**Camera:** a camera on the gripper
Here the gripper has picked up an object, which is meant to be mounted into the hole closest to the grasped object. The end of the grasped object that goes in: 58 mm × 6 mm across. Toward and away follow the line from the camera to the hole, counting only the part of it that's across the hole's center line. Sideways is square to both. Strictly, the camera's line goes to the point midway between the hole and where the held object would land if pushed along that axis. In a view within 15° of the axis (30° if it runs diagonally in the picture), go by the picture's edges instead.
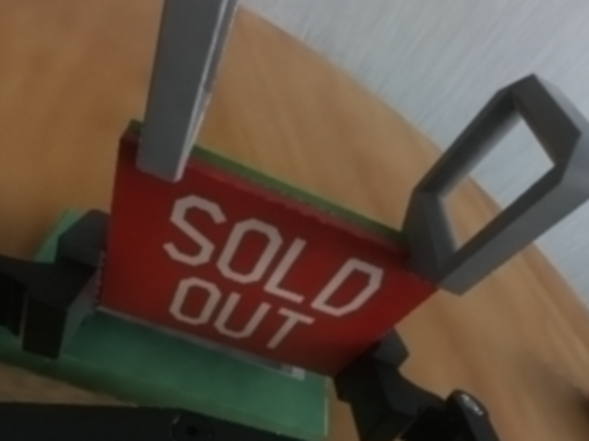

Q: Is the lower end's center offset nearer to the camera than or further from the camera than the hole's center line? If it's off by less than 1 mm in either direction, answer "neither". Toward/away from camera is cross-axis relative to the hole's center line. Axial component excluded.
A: nearer
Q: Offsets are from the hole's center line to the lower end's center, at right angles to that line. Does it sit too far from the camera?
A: No.
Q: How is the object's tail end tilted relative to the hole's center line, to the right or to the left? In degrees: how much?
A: 2° left
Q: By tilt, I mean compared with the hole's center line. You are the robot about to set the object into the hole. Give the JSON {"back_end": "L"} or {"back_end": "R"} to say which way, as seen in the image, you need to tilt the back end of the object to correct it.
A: {"back_end": "R"}
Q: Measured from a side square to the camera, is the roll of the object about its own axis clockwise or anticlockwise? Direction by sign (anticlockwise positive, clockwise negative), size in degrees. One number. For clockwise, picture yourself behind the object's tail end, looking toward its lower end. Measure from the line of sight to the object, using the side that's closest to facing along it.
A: +17
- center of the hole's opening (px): (192, 329)
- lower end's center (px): (224, 334)
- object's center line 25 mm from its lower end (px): (265, 269)
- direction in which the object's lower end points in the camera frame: [-0.36, 0.55, 0.75]
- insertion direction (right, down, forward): [-0.39, 0.53, 0.75]
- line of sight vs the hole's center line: 34°
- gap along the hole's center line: 8.3 mm
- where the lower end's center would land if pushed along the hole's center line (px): (213, 350)
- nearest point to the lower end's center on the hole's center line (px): (202, 313)
